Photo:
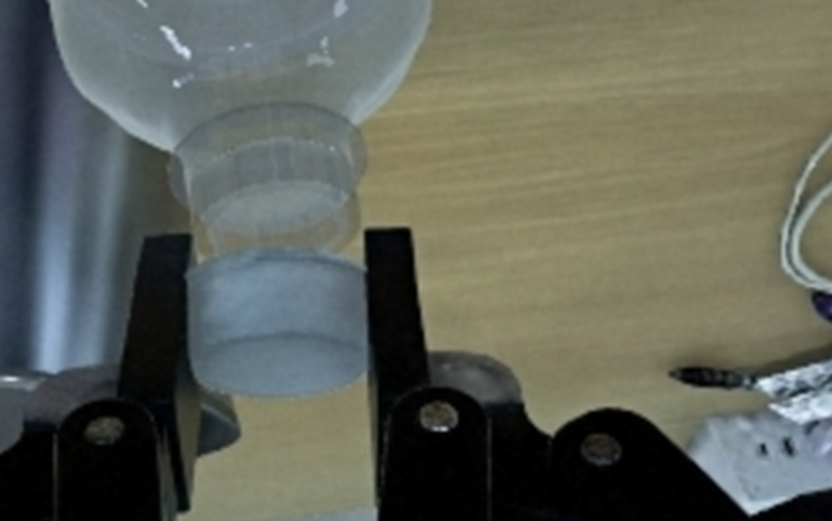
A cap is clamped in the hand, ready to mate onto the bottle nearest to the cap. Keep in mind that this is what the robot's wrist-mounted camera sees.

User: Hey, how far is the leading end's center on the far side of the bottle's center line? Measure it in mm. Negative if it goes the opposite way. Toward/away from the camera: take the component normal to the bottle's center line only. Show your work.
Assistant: Leading end at (277, 290), bottle at (278, 231)
Gap along the axis ≈ 11.4 mm
Pushed straight on, it lands at (267, 223)
Its miss has a component of 9.2 px to the near side
Scale that way ≈ 3.73 px/mm
Offset = 9.2 / 3.73 = 2.5 mm
Final answer: -2.5
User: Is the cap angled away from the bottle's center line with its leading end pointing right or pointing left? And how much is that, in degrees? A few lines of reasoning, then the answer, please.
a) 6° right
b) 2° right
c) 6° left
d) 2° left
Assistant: Leading end at (277, 290)
10 mm back along its center line: (279, 355)
If it were straight, that would be at (287, 351)
The difference has a component of 8.0 px left
At about 7.17 px/mm, that's 8.0 / 7.17 = 1.1 mm
Its rear end leans asin(1.1 / 10) = 6° that way, so its leading end points right
Final answer: a
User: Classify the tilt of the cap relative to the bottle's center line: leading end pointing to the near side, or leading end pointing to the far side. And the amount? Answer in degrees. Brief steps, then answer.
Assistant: If it were straight, the cap would be seen about 59° from end-on
It's seen about 66° from end-on
Its rear end leans 66 - 59 = 7° to the far side, so its leading end points to the near side
Final answer: near side, 7°
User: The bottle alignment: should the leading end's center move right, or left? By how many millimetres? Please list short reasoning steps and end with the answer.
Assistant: Leading end at (277, 290), bottle at (278, 231)
Gap along the axis ≈ 11.4 mm
Pushed straight on, it lands at (267, 223)
Its miss has a component of 9.8 px left
Scale that way ≈ 6.77 px/mm
Offset = 9.8 / 6.77 = 1.4 mm
Final answer: right, 1.4 mm
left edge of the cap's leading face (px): (176, 294)
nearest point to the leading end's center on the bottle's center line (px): (289, 297)
